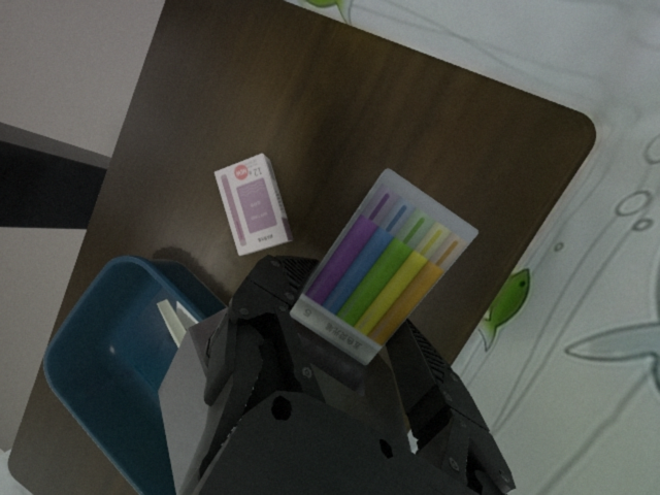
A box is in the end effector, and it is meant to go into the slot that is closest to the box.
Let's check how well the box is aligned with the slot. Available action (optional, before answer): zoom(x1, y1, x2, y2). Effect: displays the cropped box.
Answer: zoom(220, 130, 550, 460)
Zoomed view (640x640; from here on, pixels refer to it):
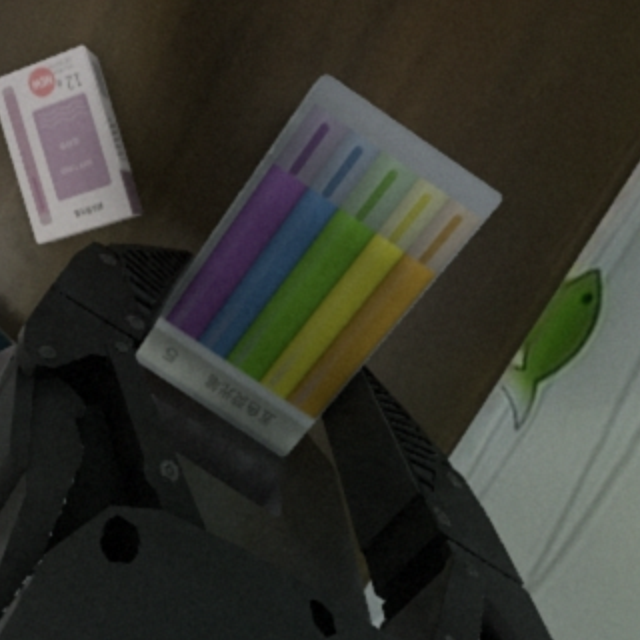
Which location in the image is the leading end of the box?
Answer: [208, 398]
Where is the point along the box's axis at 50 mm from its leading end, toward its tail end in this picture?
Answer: [274, 311]
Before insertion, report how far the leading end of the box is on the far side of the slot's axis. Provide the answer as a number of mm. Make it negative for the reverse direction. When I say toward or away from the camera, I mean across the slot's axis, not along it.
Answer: 22.6
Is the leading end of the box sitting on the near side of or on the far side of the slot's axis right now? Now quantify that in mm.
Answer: far side, 22.6 mm
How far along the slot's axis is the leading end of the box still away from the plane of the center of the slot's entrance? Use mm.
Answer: 5.5 mm
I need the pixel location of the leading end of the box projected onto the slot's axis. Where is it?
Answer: [189, 422]
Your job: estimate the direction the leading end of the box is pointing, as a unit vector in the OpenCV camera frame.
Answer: [-0.55, 0.81, 0.19]
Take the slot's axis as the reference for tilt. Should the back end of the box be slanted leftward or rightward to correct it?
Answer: It should be slanted leftward.
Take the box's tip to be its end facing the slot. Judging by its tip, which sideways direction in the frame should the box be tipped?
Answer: Right
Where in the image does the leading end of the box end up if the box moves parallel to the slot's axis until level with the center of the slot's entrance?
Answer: [202, 409]
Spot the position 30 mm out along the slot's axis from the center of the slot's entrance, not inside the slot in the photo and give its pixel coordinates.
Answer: [220, 369]
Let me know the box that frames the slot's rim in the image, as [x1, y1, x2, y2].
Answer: [77, 363, 281, 520]
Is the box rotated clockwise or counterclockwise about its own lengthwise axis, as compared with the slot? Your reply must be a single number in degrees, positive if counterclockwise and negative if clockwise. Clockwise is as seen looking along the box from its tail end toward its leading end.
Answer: 7
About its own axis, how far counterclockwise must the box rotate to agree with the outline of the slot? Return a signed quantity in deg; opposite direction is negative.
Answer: -7
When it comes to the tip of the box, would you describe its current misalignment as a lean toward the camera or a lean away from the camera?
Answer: Away
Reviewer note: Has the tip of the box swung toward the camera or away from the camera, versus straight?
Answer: The tip has swung 3° away from the camera.
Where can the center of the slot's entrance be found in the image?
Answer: [183, 433]
